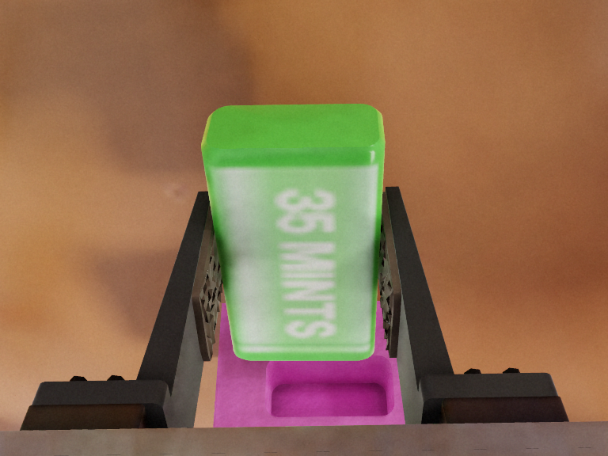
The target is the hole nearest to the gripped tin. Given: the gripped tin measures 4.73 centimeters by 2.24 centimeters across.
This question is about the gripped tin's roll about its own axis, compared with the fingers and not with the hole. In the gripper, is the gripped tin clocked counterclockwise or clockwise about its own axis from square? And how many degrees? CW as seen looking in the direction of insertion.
clockwise, 2°

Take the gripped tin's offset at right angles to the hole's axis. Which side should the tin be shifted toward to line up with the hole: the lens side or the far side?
the lens side

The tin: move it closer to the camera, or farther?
Closer

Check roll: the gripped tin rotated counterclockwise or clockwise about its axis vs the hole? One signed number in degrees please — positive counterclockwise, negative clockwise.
-1

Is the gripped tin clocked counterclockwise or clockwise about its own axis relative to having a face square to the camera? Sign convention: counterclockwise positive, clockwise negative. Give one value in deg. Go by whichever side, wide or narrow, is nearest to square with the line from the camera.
-4

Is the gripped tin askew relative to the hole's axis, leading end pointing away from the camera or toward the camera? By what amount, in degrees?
toward, 16°

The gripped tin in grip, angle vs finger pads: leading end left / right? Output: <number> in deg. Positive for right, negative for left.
0
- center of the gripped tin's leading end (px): (304, 336)
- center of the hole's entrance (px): (329, 385)
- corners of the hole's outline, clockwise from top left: (266, 356), (391, 355), (395, 415), (264, 417)
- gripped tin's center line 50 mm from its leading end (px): (298, 225)
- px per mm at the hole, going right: 2.6
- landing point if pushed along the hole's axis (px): (307, 375)
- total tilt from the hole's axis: 16°
